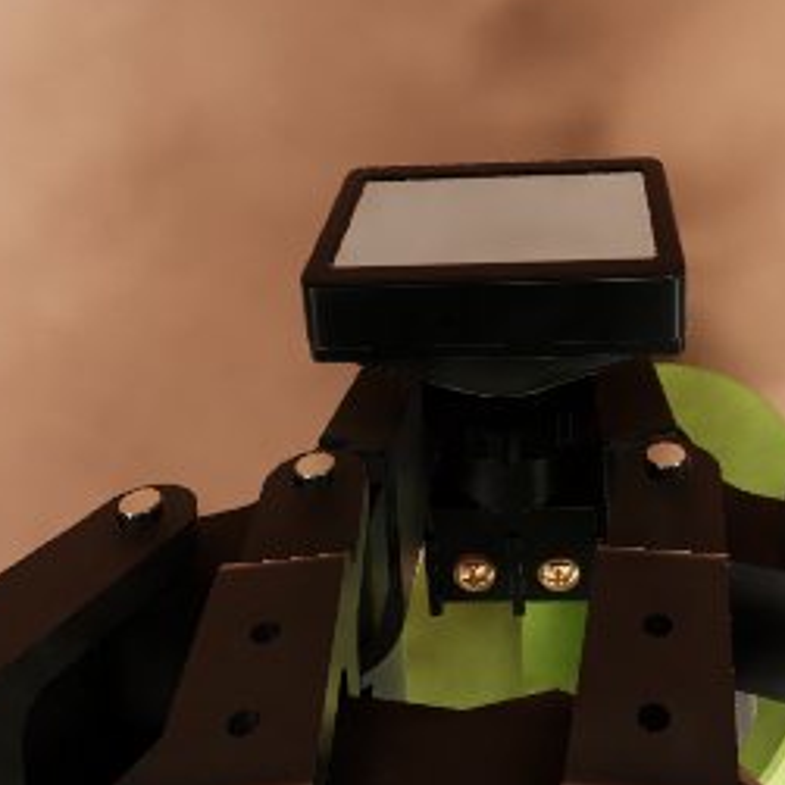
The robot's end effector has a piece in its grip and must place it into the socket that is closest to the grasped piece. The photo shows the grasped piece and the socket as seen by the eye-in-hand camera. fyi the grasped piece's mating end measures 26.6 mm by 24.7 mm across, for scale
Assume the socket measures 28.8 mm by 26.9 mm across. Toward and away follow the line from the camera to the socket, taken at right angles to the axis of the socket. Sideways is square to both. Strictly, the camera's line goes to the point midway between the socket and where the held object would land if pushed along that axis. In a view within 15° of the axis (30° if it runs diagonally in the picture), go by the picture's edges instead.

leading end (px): x=522, y=549
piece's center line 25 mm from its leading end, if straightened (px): x=440, y=448
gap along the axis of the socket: 9.5 mm

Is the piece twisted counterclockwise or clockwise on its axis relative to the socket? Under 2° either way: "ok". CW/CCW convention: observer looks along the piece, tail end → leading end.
ok
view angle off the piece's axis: 44.2°

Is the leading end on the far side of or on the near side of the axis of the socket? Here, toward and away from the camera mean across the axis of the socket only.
far side
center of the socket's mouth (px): x=599, y=573

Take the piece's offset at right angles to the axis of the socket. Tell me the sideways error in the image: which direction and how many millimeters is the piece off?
Left, 6.8 mm

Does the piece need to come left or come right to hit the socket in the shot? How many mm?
Right, 6.8 mm

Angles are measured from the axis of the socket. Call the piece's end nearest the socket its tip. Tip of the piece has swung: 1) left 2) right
1

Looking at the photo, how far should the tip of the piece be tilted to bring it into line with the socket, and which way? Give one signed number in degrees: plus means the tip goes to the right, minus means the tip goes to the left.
26.5°
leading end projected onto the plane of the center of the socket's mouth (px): x=551, y=585
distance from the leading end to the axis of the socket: 8.8 mm
